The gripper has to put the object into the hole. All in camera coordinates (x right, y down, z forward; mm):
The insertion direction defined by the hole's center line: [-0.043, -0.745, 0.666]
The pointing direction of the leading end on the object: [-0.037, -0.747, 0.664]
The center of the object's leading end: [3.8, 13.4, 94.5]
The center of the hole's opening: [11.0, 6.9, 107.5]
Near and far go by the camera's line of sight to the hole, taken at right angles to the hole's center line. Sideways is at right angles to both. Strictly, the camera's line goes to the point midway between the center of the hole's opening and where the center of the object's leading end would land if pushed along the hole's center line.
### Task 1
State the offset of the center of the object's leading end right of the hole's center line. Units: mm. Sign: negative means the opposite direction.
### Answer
-7.0
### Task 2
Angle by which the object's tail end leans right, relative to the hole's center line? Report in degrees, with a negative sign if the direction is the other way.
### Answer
0
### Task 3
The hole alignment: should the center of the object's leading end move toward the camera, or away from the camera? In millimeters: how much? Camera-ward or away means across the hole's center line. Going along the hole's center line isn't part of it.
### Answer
Away, 6.3 mm
